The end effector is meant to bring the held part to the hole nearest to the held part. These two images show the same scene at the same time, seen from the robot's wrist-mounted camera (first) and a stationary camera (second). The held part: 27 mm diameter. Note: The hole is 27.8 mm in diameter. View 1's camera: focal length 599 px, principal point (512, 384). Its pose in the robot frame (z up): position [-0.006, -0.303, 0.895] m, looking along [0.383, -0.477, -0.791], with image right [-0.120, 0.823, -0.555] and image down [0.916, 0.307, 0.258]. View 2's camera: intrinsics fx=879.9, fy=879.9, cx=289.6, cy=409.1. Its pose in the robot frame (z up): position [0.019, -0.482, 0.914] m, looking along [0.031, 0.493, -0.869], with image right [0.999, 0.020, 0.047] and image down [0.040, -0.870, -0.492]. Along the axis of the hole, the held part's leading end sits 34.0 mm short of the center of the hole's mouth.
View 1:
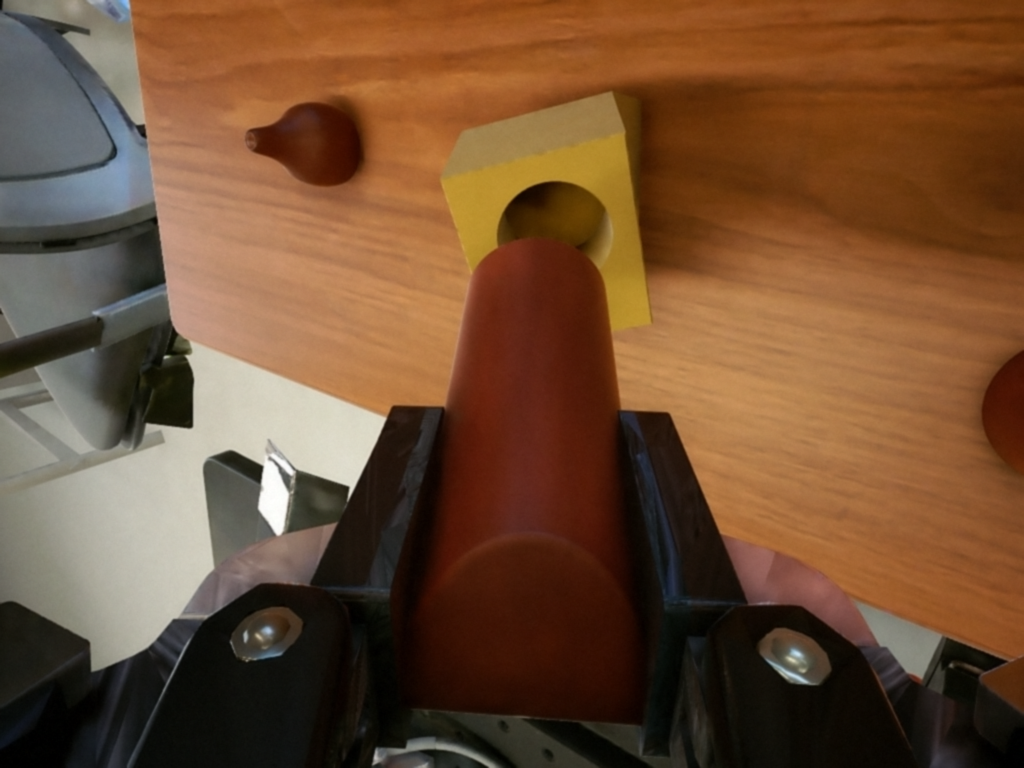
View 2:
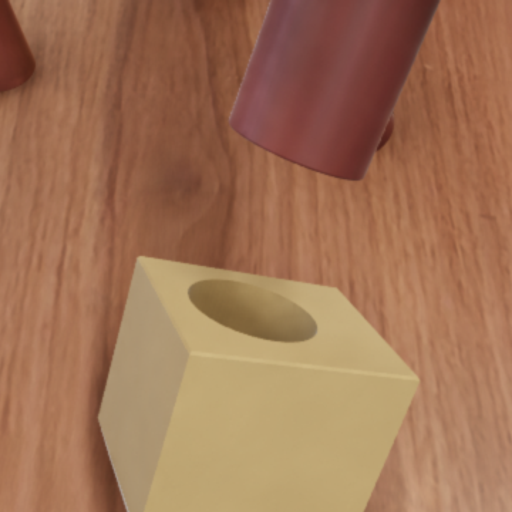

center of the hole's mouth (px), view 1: (554, 238)
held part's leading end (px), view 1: (536, 300)
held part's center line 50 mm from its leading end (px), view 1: (529, 510)
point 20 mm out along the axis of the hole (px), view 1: (554, 277)
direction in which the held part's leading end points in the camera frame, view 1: [0.05, -0.66, 0.75]
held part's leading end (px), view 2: (296, 150)
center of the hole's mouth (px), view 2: (253, 309)
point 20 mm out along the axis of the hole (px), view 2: (282, 218)
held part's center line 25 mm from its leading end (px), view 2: (350, 12)
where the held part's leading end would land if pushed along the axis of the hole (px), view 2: (245, 313)
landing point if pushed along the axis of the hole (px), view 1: (539, 230)

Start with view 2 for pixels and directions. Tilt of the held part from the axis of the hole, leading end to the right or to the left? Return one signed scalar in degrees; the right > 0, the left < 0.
-4

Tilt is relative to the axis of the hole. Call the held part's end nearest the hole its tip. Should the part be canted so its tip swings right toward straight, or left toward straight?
Right

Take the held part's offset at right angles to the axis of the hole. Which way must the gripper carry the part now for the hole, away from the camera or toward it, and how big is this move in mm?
Away from the camera, 3.9 mm.

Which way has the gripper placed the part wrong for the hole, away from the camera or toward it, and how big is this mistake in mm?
Toward the camera, 3.9 mm.

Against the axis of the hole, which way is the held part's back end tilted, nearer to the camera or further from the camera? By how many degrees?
further, 1°

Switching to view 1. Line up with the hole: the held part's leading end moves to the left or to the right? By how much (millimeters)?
right, 3.5 mm

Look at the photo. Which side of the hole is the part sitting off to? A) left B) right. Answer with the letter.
A

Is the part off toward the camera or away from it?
toward

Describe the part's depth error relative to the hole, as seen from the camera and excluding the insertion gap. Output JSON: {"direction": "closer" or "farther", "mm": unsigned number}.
{"direction": "closer", "mm": 2.1}
